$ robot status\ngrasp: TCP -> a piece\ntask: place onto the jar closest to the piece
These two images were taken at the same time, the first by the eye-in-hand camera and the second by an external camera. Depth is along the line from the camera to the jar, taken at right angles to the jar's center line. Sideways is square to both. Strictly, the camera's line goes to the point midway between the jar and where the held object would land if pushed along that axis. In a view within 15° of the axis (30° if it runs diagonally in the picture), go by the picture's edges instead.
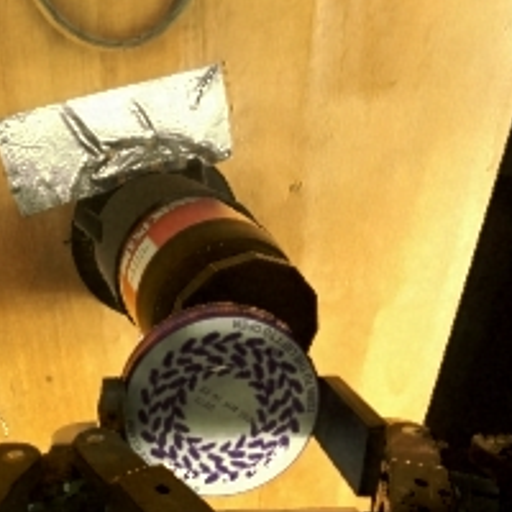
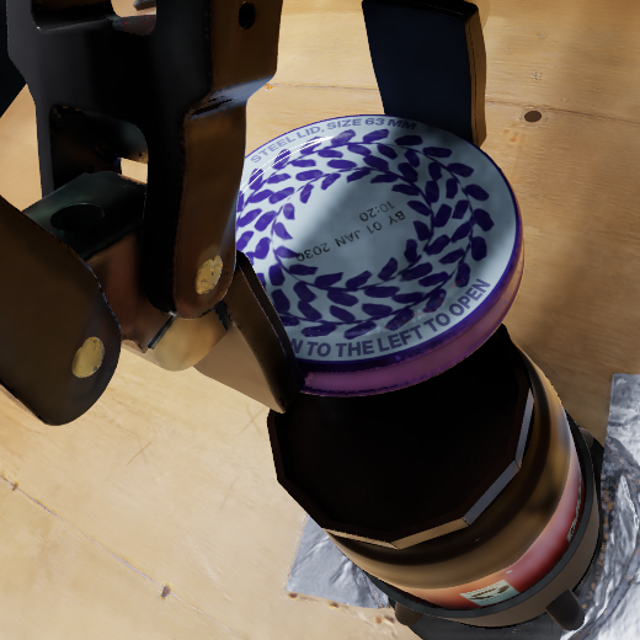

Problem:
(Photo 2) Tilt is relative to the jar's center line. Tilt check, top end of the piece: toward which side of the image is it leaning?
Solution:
Right
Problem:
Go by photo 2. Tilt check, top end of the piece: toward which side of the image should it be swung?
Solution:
Left
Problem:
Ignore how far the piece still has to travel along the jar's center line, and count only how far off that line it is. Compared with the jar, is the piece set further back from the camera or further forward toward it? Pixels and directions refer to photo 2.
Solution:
Further back
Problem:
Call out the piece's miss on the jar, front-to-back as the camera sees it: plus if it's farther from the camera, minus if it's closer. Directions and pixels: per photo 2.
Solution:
+19 mm
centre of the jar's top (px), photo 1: (247, 335)
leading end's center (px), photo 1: (216, 399)
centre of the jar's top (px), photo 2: (390, 404)
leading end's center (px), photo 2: (357, 250)
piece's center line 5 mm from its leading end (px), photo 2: (353, 234)
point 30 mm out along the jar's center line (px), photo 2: (337, 342)
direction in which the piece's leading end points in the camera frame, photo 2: [0.13, 0.45, 0.88]
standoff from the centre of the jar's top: 26 mm
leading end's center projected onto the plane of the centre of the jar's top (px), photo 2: (397, 312)
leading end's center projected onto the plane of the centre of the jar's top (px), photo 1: (193, 362)
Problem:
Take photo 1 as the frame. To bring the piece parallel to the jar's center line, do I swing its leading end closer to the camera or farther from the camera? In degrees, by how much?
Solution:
13.5° closer
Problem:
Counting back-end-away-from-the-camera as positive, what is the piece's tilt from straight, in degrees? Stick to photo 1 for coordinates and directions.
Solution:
-13.5 degrees
